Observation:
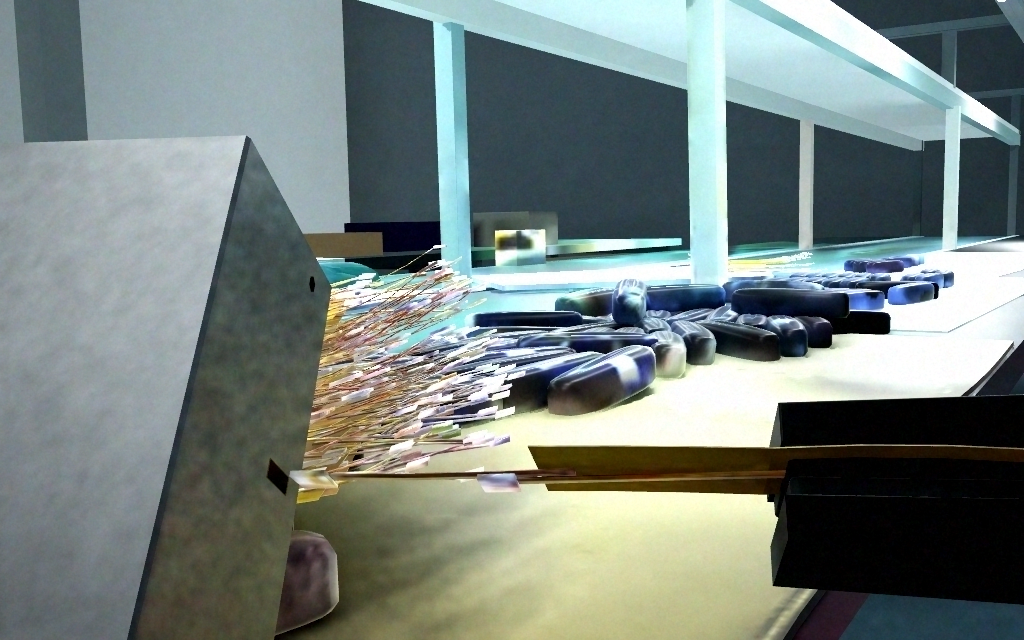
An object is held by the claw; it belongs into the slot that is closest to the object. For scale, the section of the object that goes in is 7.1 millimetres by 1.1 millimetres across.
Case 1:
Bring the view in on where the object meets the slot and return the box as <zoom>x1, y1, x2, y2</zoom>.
<zoom>200, 380, 460, 640</zoom>
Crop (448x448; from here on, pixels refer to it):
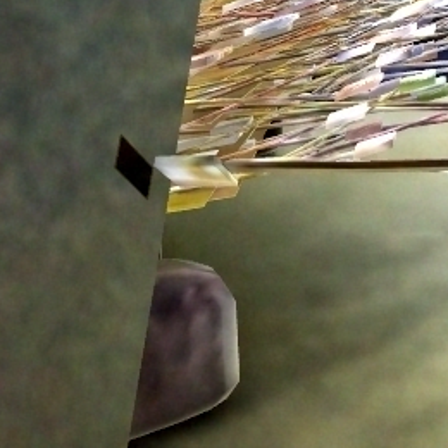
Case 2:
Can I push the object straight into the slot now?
No. Tilt the object's back end 4° further from the camera, pivoting on its leading end. Move the object 2.0 mm nearer to the camera. Then slide it straight in.
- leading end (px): x=167, y=171
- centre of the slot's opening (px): x=134, y=167
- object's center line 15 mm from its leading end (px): x=310, y=170
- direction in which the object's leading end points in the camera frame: [-0.98, 0.04, 0.19]
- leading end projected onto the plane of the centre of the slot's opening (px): x=141, y=171
